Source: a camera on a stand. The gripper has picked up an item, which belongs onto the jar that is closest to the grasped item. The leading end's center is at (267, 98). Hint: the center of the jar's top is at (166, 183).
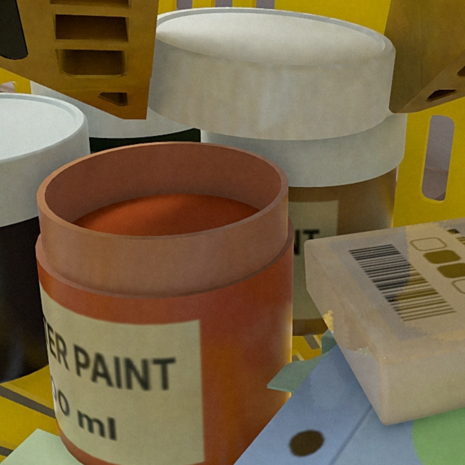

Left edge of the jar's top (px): (37, 186)
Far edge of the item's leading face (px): (260, 66)
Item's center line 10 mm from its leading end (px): (270, 54)
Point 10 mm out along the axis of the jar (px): (164, 136)
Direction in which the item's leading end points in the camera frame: [-0.10, 0.93, 0.36]
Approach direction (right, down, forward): [-0.04, 0.93, 0.35]
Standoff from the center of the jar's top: 11.5 mm
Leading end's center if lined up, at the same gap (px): (164, 128)
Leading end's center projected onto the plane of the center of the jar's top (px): (267, 146)
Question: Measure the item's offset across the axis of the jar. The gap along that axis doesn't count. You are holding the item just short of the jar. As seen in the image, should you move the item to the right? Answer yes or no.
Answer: No
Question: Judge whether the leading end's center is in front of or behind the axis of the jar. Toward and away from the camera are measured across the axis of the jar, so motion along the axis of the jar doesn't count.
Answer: Behind
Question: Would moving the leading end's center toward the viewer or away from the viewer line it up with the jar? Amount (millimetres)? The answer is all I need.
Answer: Toward, 19.7 mm
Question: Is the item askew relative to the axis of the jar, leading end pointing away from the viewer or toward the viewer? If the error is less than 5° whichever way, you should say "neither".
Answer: neither
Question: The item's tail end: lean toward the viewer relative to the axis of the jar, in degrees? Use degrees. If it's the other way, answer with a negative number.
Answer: 1
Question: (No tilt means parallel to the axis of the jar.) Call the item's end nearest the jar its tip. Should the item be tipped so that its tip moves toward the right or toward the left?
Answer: Its tip should move toward the right.
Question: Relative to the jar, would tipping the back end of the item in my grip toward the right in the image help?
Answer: No
